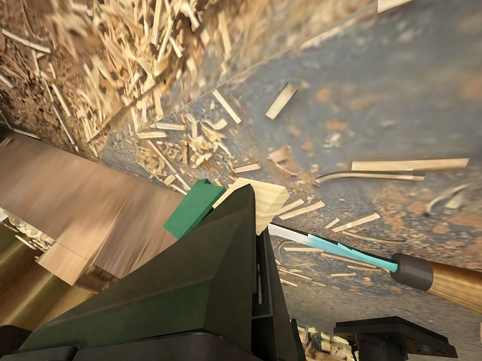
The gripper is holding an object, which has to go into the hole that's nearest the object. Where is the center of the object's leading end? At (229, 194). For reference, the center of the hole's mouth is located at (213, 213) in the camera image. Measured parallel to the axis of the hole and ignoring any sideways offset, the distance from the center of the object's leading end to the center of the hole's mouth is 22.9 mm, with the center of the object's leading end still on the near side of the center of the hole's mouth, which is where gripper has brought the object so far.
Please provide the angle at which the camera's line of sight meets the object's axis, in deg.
35°
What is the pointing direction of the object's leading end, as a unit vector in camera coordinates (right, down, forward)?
[-0.59, -0.13, 0.79]
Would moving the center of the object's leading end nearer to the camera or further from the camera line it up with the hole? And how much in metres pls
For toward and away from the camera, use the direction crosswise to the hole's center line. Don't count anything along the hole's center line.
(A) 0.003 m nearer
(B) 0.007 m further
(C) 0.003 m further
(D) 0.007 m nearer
B
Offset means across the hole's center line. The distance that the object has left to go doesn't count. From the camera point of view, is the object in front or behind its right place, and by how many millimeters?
In front, 7 mm
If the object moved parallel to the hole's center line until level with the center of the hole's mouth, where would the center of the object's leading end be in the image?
(212, 191)
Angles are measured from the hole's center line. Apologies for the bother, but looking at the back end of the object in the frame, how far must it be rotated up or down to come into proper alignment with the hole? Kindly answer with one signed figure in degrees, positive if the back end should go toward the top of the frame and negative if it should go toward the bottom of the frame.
+4°
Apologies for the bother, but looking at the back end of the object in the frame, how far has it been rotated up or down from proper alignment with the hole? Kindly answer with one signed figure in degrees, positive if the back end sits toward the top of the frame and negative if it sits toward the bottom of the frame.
-4°
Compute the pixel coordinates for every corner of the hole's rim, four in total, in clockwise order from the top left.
(221, 196), (226, 203), (204, 231), (197, 225)
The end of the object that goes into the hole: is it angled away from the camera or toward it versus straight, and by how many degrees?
Away from the camera, 2°
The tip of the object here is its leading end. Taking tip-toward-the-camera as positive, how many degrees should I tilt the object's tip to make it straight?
2 degrees
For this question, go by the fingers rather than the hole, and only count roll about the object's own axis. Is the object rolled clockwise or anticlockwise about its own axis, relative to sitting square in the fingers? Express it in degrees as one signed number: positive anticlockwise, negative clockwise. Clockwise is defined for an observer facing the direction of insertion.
0
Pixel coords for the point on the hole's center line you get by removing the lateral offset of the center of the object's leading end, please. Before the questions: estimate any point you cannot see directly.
(229, 219)
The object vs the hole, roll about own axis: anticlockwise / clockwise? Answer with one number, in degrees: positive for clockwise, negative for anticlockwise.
0
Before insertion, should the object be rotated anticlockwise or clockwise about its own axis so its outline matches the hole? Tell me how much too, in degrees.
0°
